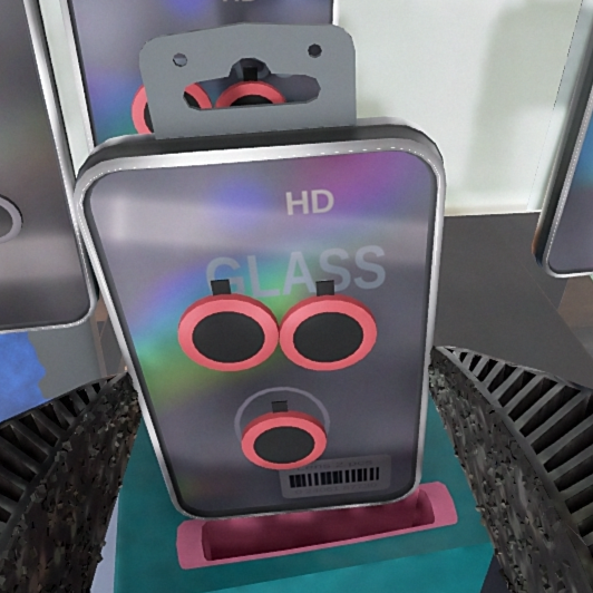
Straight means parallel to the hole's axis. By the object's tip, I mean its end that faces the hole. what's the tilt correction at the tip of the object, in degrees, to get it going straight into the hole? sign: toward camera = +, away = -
+2°
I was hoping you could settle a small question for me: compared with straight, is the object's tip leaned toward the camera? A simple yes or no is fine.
No
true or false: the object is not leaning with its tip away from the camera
false
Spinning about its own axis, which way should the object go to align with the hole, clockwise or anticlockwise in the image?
It should go anticlockwise.
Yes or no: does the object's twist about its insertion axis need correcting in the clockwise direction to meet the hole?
No
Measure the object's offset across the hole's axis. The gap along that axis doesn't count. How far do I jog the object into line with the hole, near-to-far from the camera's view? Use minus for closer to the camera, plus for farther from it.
+1.3 mm
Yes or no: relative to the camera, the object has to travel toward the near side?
No
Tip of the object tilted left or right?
Right
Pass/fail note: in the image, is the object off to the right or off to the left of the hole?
Off to the left
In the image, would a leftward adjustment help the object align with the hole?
No
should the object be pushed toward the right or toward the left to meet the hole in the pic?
toward the right
